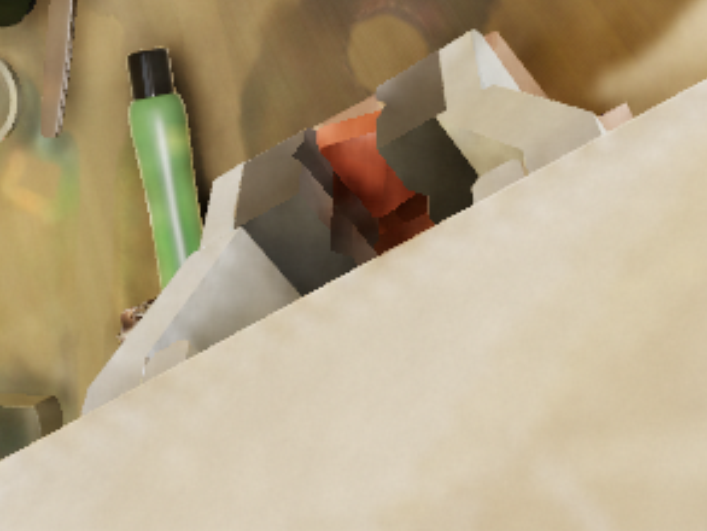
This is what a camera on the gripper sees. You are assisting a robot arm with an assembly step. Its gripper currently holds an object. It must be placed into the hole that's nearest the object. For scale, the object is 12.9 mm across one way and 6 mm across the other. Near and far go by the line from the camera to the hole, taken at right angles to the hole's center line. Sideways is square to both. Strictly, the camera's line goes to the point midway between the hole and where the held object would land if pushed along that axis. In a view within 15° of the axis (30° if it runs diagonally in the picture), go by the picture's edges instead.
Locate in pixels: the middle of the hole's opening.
(411, 199)
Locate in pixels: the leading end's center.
(410, 188)
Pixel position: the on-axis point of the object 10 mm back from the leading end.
(365, 139)
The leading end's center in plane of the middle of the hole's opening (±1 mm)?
no
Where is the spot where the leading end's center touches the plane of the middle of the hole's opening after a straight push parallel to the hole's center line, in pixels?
(424, 204)
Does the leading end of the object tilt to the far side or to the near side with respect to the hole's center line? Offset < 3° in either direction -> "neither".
neither
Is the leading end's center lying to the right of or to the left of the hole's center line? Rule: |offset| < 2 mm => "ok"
ok
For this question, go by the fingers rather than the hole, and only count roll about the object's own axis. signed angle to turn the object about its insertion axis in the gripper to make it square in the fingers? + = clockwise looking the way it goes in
+5°
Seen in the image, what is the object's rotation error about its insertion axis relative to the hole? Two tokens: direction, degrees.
anticlockwise 15
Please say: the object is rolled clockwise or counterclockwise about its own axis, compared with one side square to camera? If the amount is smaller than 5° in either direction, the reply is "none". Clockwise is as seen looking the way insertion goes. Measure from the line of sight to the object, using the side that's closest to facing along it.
clockwise
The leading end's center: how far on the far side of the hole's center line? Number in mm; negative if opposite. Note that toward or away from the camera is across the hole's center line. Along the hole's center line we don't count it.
-3.3
